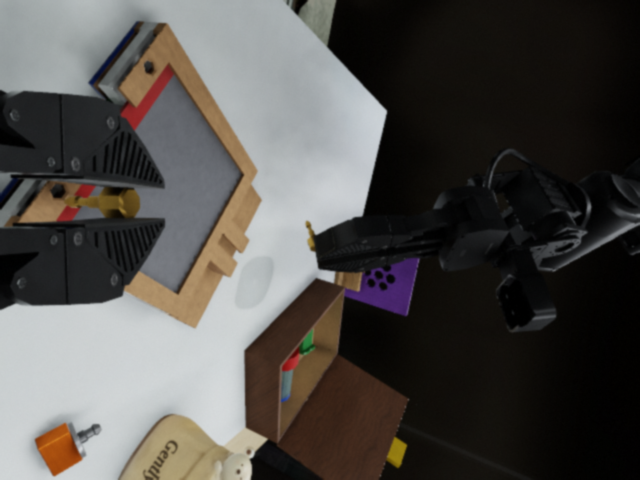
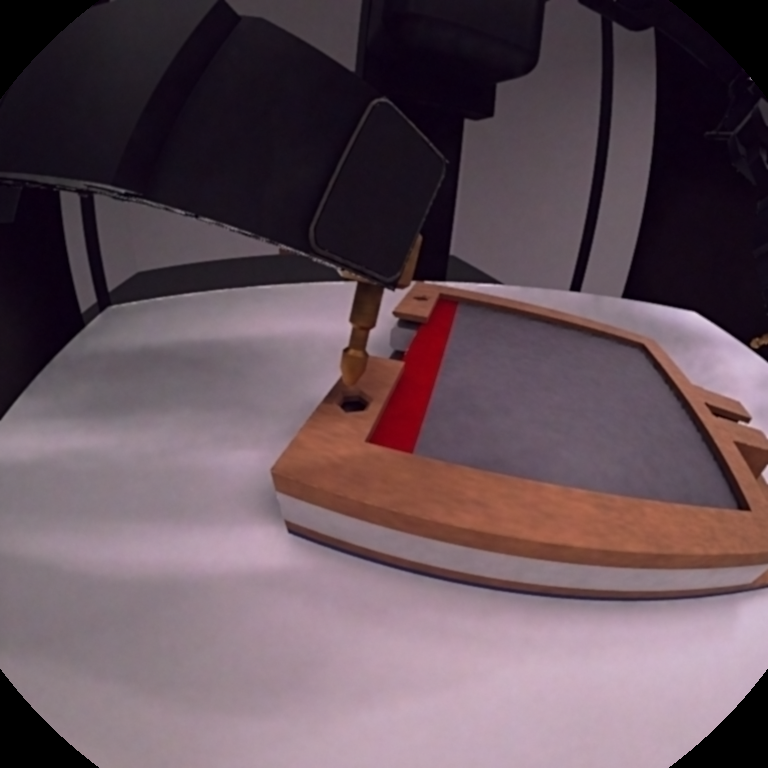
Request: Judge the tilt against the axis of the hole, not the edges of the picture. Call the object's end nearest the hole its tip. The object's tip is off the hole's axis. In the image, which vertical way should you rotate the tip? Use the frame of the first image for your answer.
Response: Up
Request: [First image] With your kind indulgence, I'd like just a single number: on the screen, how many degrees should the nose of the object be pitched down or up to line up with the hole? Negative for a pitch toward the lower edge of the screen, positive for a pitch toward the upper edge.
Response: +14°
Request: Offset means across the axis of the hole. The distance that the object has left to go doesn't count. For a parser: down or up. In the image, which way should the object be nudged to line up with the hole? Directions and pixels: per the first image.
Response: up
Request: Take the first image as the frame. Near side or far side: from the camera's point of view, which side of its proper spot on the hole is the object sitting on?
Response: Near side
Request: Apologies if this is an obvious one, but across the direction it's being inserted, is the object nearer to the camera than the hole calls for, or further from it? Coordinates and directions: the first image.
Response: nearer
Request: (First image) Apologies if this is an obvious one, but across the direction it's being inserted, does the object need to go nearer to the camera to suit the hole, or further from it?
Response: further
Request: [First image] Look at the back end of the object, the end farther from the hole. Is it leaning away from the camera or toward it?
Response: Away
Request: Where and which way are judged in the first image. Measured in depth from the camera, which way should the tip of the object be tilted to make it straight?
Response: Away from the camera
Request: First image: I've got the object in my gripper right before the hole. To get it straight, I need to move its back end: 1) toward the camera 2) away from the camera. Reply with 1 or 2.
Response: 1
